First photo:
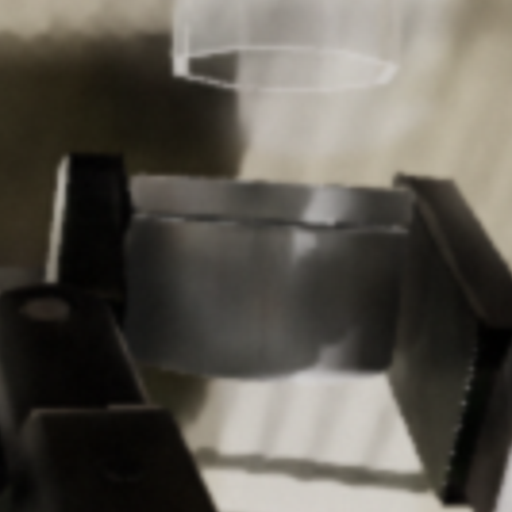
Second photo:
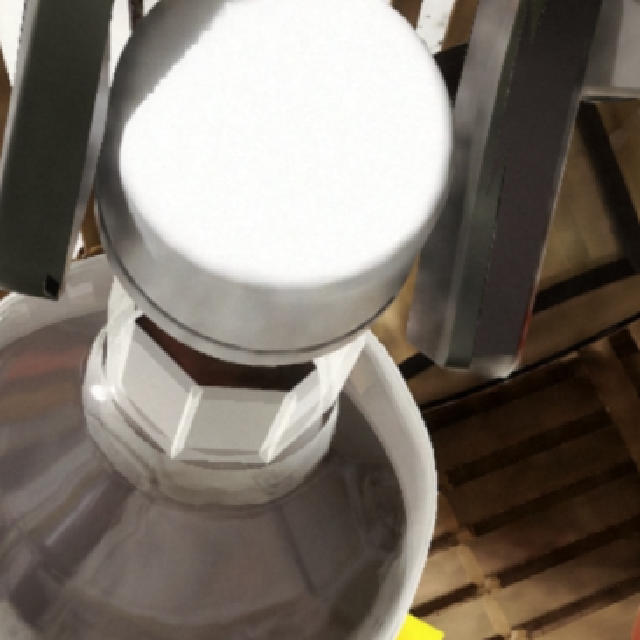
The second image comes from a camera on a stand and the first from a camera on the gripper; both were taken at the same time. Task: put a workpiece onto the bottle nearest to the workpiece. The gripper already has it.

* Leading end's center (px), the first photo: (270, 181)
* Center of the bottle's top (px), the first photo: (282, 71)
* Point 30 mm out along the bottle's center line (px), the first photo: (268, 332)
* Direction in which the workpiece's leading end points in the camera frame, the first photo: [0.05, -1.00, -0.04]
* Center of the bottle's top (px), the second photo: (245, 289)
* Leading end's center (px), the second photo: (257, 205)
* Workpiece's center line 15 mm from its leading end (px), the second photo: (285, 142)
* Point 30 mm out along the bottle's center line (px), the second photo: (298, 137)
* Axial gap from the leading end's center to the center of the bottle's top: 13 mm
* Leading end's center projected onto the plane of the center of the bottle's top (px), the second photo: (237, 267)
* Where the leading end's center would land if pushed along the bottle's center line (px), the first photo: (276, 66)
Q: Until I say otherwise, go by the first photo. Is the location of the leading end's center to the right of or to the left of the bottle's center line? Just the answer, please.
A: Left
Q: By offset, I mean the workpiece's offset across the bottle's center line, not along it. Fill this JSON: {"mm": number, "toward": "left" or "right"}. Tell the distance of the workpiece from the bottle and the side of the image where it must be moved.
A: {"mm": 1, "toward": "right"}
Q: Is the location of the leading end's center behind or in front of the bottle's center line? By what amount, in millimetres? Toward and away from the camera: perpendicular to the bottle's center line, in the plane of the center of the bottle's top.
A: 3 mm in front
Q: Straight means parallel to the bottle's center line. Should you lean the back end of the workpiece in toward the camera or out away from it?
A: toward
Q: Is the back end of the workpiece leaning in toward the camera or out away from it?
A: away
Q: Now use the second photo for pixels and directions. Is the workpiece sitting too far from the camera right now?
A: Yes
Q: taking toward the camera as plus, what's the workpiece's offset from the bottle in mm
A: -2 mm
